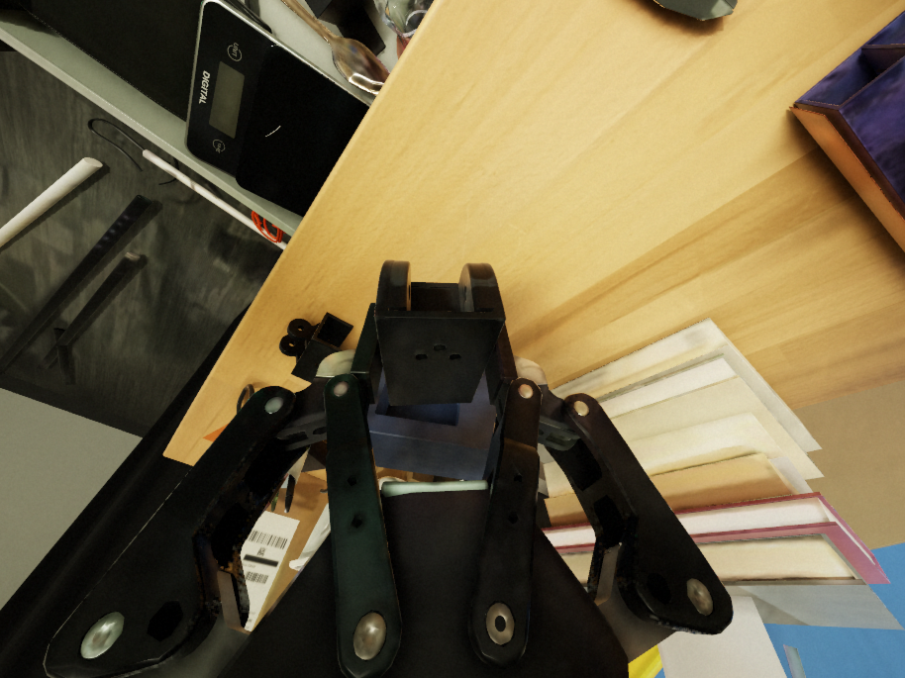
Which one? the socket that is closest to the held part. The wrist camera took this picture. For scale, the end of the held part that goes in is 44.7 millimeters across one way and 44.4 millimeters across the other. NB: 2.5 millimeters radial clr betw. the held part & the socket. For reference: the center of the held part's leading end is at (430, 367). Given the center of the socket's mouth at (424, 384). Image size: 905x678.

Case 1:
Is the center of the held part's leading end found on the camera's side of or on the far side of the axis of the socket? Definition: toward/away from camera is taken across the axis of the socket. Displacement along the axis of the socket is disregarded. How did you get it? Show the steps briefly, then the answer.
Leading end at (430, 367), socket at (424, 384)
Gap along the axis ≈ 25.1 mm
Pushed straight in, it lands at (429, 391)
Its miss has a component of 6.9 px towards the camera
Scale that way ≈ 1.36 px/mm
Offset = 6.9 / 1.36 = 5.1 mm
Answer: Camera's side

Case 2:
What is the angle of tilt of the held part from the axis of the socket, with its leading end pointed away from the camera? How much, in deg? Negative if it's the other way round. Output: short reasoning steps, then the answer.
If it were straight, the held part would be seen about 37° from end-on
It's seen about 27° from end-on
Its tail end leans 37 - 27 = 10° towards the camera, so its leading end points away from the camera
Answer: 10

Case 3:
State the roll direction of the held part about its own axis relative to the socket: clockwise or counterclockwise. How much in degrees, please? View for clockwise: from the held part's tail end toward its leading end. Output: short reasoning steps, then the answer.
Across its leading end, its midline runs from (392, 368) to (468, 367)
Matched to the socket, that would run from (393, 361) to (468, 373)
So it's rolled about 11° counterclockwise
Answer: Counterclockwise, 11°

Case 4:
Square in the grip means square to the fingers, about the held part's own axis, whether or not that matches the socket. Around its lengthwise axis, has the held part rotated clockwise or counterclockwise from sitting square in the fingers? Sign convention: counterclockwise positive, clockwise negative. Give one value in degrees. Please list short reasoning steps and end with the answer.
Across its leading end, its midline runs from (392, 368) to (468, 367)
Square in the fingers, that would run from (392, 366) to (468, 368)
So it's rolled about 3° counterclockwise
Answer: 3
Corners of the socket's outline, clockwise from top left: (396, 349), (465, 360), (457, 426), (374, 413)
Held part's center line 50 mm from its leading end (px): (436, 317)
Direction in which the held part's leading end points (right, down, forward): [-0.13, 0.64, 0.76]
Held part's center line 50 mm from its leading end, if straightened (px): (436, 303)
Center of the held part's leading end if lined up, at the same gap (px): (425, 360)
